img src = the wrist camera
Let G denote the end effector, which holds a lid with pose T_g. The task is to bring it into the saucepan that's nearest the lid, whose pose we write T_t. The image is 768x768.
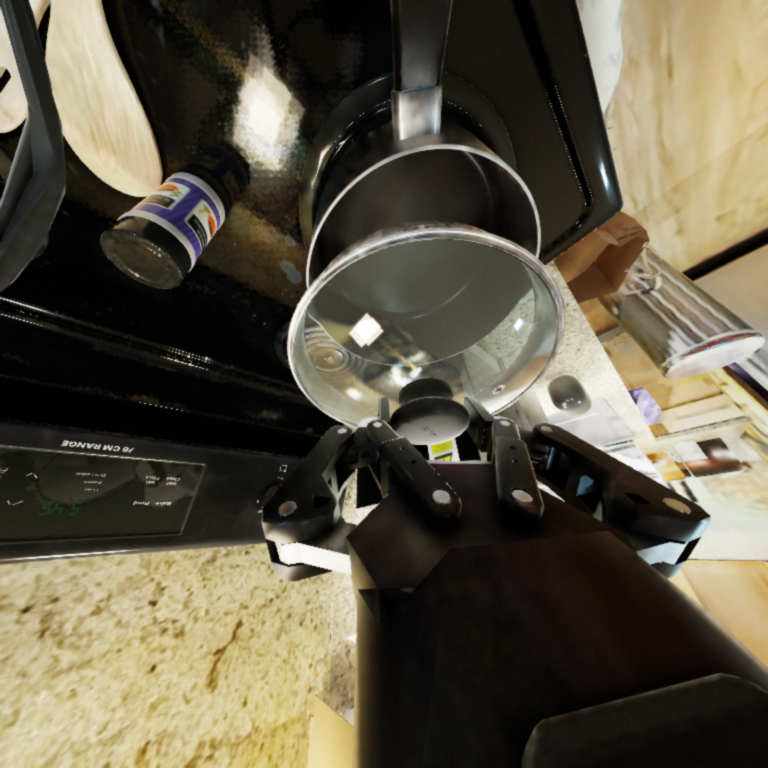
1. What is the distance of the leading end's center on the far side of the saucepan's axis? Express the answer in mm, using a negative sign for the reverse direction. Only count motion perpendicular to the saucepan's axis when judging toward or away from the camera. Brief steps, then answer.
Leading end at [415, 349], saucepan at [418, 298]
Gap along the axis ≈ 45.7 mm
Pushed straight in, it lands at [409, 315]
Its miss has a component of 14.2 px farther from the camera
Scale that way ≈ 0.82 px/mm
Offset = 14.2 / 0.82 = 17.3 mm
Final answer: 17.3

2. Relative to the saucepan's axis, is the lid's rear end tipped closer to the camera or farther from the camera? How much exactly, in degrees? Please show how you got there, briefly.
Leading end at [415, 349]
50 mm back along its center line: [422, 392]
If it were straight, that would be at [424, 397]
The difference has a component of 4.6 px closer to the camera
At about 0.62 px/mm, that's 4.6 / 0.62 = 7.4 mm
Its rear end leans asin(7.4 / 50) = 9° that way, so its leading end points farther from the camera
Final answer: Closer, 9 degrees

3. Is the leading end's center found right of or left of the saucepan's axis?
Left
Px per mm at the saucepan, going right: 1.1
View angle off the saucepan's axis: 38 degrees
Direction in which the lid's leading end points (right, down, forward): [-0.01, -0.76, 0.65]
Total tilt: 9 degrees
